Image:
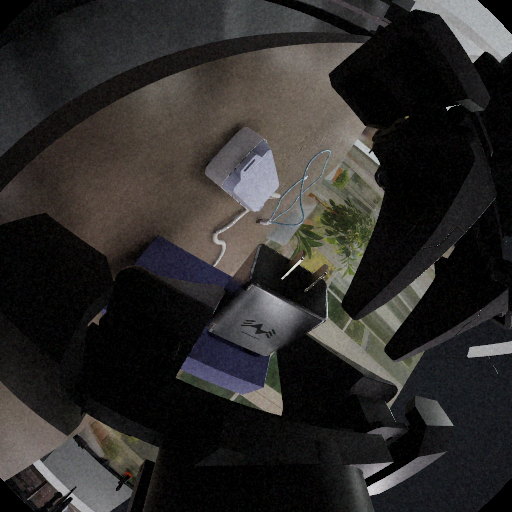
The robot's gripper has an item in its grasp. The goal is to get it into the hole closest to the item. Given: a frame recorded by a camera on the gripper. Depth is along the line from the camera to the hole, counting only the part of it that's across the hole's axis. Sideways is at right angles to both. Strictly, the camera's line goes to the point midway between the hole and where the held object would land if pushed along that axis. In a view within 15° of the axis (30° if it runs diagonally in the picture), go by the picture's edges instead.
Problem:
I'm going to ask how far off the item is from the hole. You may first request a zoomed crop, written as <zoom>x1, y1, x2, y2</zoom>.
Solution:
<zoom>120, 180, 370, 430</zoom>
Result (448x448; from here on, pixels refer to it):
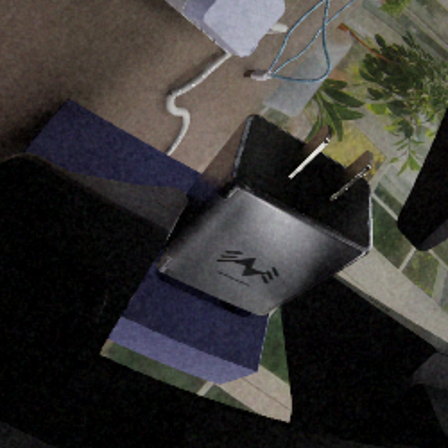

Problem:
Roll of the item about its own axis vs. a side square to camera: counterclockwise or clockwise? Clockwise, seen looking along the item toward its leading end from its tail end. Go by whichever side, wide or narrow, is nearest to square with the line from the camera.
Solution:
counterclockwise

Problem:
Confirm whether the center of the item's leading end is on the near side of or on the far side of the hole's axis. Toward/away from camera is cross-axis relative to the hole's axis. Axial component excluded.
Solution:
near side

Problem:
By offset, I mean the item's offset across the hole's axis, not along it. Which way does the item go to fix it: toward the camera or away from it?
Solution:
Away from the camera, 14.0 mm.

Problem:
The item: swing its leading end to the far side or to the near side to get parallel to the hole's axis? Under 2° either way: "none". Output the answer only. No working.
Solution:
none
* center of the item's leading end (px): [219, 261]
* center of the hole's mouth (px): [211, 270]
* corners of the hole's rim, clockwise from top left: [174, 221], [261, 264], [249, 320], [152, 276]
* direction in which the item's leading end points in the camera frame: [-0.49, 0.60, 0.63]
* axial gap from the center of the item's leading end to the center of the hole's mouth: 27.7 mm
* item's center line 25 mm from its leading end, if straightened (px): [256, 228]
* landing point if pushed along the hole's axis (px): [188, 289]
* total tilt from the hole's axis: 1°
